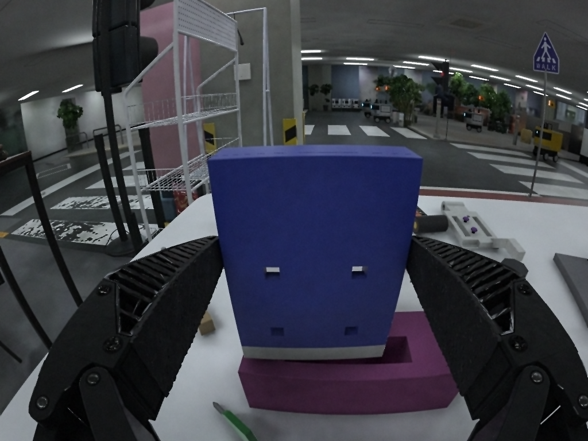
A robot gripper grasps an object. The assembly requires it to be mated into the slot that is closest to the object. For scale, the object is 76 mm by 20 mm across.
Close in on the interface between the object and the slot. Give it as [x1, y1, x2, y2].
[110, 81, 470, 441]
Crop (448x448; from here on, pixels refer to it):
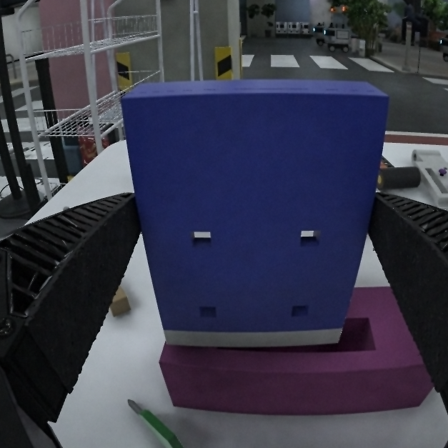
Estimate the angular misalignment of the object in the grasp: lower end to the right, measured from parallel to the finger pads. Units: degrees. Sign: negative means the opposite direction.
0
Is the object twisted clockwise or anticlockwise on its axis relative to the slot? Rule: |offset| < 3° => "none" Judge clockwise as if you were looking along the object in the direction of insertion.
Anticlockwise
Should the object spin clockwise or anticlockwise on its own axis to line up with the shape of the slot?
Clockwise
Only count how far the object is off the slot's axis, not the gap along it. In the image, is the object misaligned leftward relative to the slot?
Yes
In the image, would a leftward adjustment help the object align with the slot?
No
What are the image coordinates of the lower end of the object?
(252, 329)
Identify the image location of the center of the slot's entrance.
(293, 334)
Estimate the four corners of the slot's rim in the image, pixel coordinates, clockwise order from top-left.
(214, 315), (368, 317), (376, 350), (207, 348)
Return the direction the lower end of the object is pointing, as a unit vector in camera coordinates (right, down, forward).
[0.03, 0.90, 0.44]
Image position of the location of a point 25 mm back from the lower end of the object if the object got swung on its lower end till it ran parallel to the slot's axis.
(253, 292)
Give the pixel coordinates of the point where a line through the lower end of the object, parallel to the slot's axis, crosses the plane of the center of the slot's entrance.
(252, 335)
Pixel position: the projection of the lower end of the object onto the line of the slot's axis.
(293, 329)
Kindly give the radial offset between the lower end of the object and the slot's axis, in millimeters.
19 mm
